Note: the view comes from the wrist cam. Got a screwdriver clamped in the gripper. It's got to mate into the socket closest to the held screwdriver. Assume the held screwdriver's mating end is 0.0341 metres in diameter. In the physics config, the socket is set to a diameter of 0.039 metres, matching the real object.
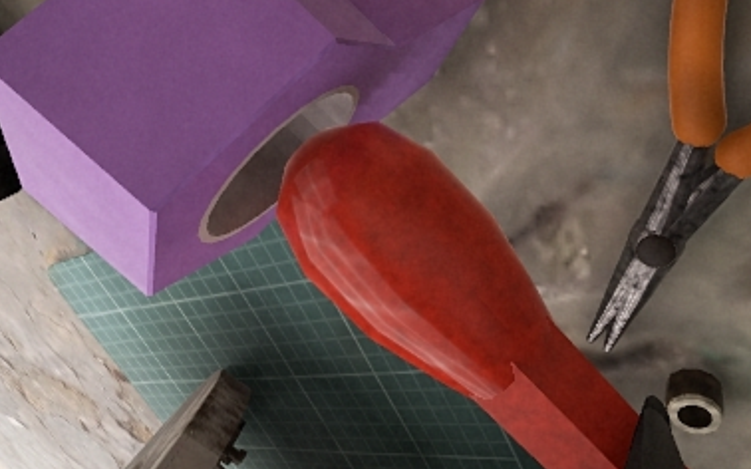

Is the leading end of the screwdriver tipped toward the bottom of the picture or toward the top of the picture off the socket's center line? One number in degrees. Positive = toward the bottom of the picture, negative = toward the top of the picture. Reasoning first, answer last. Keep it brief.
Leading end at (312, 152)
50 mm back along its center line: (486, 330)
If it were straight, that would be at (491, 318)
The difference has a component of 12.9 px toward the bottom of the picture
At about 4.94 px/mm, that's 12.9 / 4.94 = 2.6 mm
Its rear end leans asin(2.6 / 50) = 3° that way, so its leading end points toward the top of the picture
Answer: -3

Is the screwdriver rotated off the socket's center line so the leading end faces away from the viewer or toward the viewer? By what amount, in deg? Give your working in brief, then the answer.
If it were straight, the screwdriver would be seen about 77° from end-on
It's seen about 72° from end-on
Its rear end leans 77 - 72 = 5° toward the viewer, so its leading end points away from the viewer
Answer: 5° away

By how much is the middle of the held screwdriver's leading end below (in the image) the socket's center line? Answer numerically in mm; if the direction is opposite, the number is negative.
-5.6

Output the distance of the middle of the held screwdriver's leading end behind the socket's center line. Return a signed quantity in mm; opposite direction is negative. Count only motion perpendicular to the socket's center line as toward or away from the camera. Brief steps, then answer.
Leading end at (312, 152), socket at (285, 165)
Gap along the axis ≈ 2.3 mm
Pushed straight in, it lands at (303, 144)
Its miss has a component of 2.6 px toward the viewer
Scale that way ≈ 1.27 px/mm
Offset = 2.6 / 1.27 = 2.0 mm
Answer: -2.0
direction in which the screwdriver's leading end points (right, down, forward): [-0.70, -0.71, 0.02]
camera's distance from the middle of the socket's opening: 10.8 cm
